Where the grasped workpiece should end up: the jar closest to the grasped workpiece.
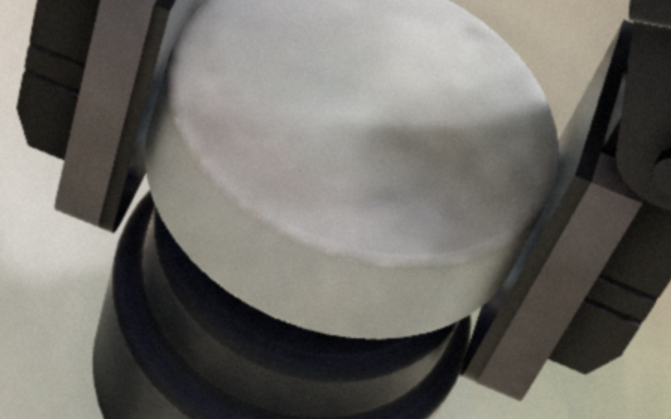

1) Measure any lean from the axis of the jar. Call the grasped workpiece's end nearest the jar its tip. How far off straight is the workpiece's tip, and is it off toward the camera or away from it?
7°, toward the camera
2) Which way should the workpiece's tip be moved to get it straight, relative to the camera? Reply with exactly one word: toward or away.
away
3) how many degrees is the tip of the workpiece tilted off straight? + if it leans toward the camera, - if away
+7°
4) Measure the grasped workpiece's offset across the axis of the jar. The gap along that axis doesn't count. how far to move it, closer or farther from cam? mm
closer, 2 mm
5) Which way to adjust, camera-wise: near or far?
Near.
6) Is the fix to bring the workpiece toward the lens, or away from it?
Toward the lens, 2 mm.
